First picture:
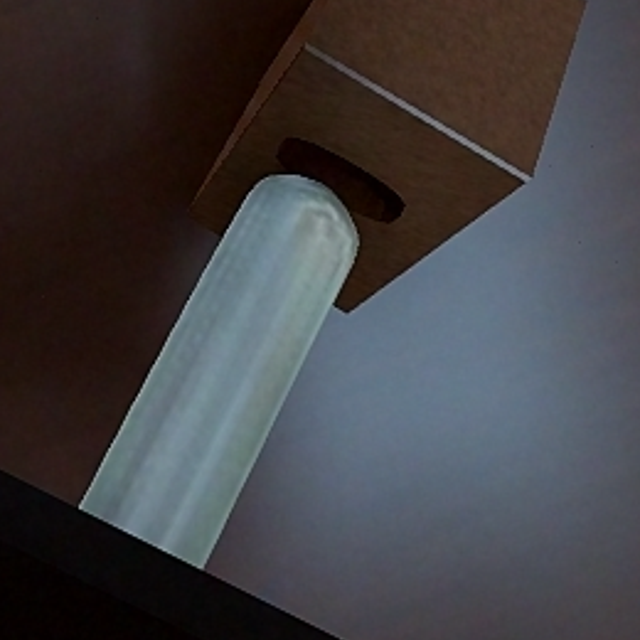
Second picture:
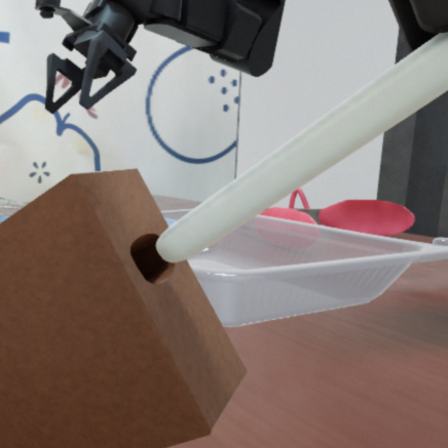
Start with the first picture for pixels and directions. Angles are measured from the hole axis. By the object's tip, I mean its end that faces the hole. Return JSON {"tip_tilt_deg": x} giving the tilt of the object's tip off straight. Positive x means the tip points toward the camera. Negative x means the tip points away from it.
{"tip_tilt_deg": -7}
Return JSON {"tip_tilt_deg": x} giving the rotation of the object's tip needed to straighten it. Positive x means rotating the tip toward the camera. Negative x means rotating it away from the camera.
{"tip_tilt_deg": 7}
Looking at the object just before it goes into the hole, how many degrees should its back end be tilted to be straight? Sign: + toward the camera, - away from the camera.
-7°
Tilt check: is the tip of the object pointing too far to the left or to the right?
right
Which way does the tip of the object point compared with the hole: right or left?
Right
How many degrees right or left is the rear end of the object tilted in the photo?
2° left.
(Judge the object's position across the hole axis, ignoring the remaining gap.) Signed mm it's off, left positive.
1.9 mm
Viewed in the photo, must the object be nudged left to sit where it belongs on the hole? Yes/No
No
